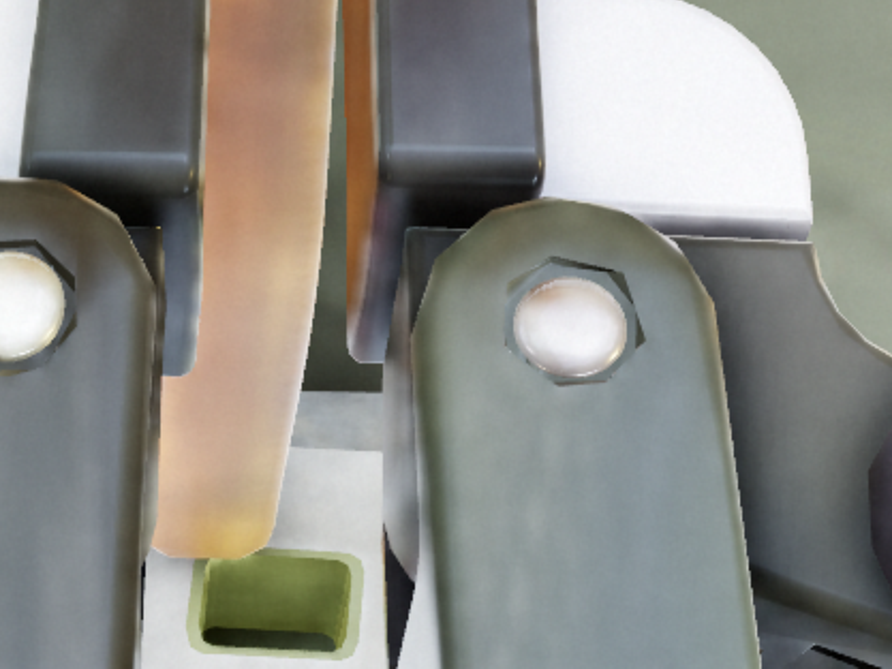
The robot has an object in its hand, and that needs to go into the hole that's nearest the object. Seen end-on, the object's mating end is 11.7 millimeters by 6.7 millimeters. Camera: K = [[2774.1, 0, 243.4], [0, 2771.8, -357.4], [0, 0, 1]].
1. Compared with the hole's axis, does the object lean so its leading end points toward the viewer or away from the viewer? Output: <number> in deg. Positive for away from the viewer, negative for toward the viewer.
-1
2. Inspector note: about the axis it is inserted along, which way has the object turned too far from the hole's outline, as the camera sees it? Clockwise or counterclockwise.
counterclockwise
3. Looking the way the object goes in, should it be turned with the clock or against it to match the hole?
With it
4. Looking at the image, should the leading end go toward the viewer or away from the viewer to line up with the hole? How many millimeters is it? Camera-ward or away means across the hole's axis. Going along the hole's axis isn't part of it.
5.2 mm toward
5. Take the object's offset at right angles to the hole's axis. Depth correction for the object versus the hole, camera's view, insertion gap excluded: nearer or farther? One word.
nearer
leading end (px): (207, 527)
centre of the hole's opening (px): (275, 602)
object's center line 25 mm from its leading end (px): (218, 408)
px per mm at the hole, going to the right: 11.7
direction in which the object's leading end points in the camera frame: [-0.04, 0.63, 0.78]
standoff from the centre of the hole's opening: 1.1 mm
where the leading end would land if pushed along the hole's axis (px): (207, 532)
